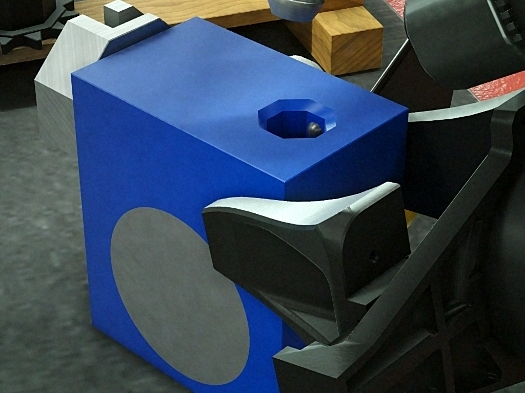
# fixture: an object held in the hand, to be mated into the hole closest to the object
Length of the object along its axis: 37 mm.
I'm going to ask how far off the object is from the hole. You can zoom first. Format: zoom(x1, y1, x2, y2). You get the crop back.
zoom(190, 0, 400, 210)
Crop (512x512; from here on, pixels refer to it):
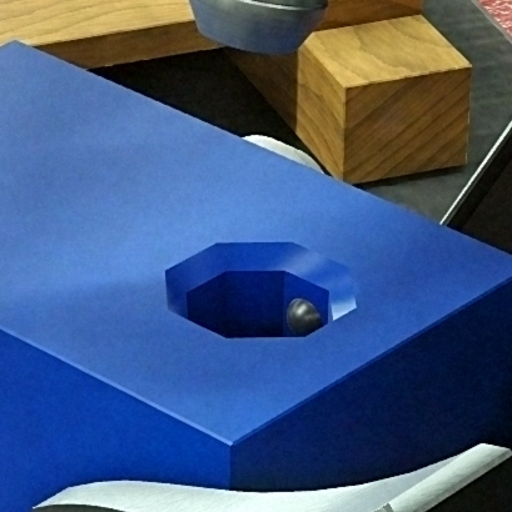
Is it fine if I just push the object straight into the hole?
No. Tilt the object's rear end 10° to the left and 14° toward the viewer, pivoting on its bottom. Move the object 2.0 mm to the right and 1.8 mm away from the viewer. Then slide it straight in.
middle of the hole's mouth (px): (260, 289)
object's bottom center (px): (247, 40)
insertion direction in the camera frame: [0.00, 0.83, 0.56]
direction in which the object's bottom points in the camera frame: [-0.19, 0.92, 0.34]
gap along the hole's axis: 33.1 mm
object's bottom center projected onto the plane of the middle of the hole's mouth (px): (243, 296)
